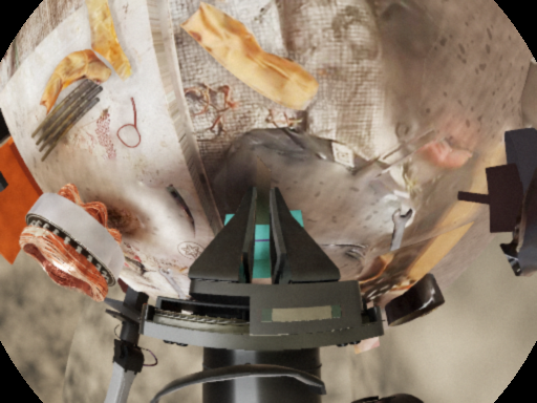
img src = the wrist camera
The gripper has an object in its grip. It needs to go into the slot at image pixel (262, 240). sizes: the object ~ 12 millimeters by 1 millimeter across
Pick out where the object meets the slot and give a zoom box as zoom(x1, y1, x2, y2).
zoom(220, 140, 330, 250)
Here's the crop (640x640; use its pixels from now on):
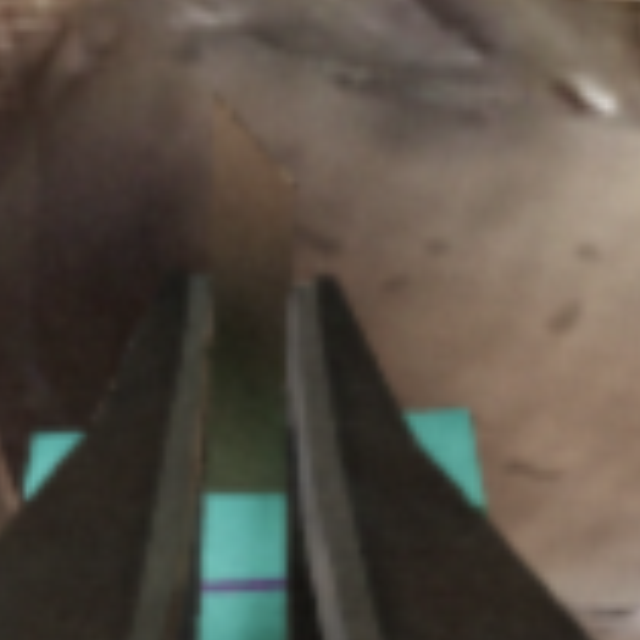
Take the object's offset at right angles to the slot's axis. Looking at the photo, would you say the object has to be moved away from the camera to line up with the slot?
No
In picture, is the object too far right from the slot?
Yes
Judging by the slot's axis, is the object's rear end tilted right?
yes
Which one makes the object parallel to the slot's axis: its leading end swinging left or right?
right
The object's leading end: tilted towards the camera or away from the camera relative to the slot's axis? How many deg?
away, 1 deg
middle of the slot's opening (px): (246, 585)
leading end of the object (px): (242, 493)
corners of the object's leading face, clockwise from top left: (201, 490), (284, 490), (284, 495), (200, 495)
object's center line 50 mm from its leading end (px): (245, 207)
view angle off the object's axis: 41 deg
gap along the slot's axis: 10.1 mm
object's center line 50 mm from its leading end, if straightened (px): (199, 207)
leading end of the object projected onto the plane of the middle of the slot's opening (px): (249, 537)
